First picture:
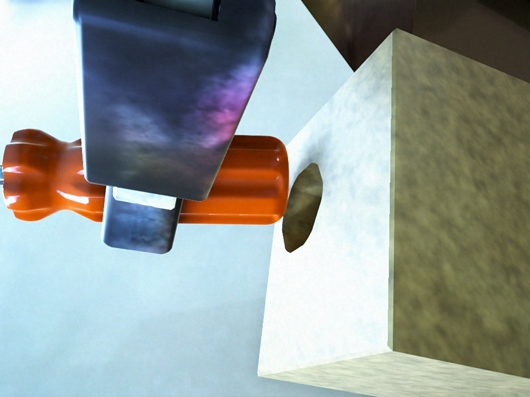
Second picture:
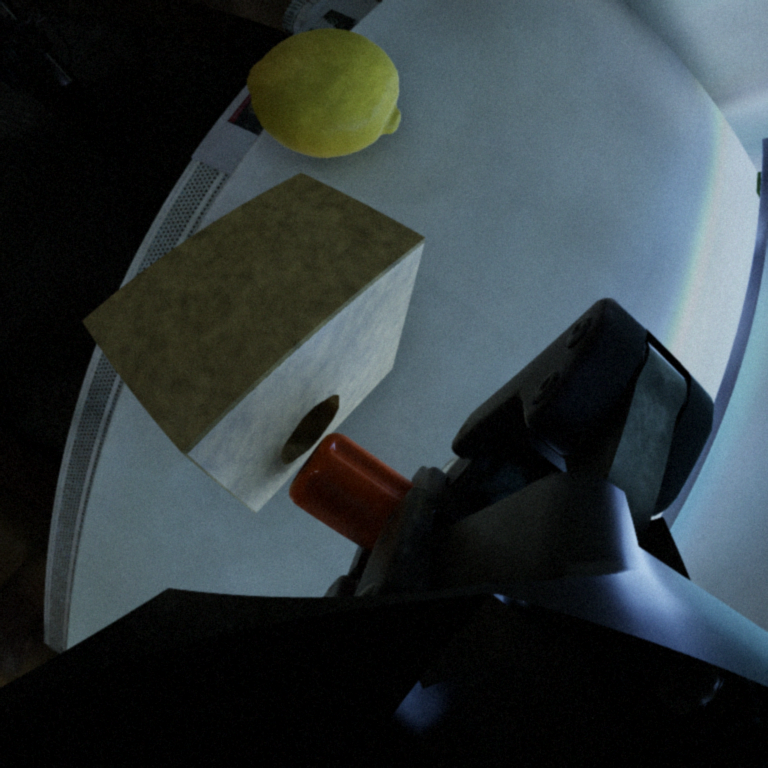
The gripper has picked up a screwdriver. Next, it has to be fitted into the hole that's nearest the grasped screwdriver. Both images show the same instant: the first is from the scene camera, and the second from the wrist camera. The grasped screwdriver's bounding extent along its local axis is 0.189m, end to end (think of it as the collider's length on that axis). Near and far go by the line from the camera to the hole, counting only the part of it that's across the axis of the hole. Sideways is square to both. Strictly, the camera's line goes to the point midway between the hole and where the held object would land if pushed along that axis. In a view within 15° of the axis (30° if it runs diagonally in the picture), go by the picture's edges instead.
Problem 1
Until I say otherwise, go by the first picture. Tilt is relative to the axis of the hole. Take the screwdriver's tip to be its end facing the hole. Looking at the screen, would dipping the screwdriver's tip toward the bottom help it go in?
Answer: Yes
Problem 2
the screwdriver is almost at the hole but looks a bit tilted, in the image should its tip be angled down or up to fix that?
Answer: its tip should be angled down.
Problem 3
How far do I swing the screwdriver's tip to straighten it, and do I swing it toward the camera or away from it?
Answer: 10°, away from the camera
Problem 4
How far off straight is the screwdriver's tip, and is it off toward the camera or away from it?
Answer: 10°, toward the camera
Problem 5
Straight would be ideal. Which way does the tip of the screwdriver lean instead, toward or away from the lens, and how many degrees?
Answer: Toward the lens, 10°
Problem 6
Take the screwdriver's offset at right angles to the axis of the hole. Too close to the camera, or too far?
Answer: Too far.
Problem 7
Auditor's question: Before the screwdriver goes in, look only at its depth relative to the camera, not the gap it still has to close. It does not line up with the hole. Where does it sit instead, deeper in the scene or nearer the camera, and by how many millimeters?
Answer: Deeper in the scene, 5.7 mm
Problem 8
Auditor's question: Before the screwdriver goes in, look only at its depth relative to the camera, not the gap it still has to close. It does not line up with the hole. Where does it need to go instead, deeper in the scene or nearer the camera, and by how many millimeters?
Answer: Nearer the camera, 5.7 mm
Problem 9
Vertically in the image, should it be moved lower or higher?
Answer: Lower
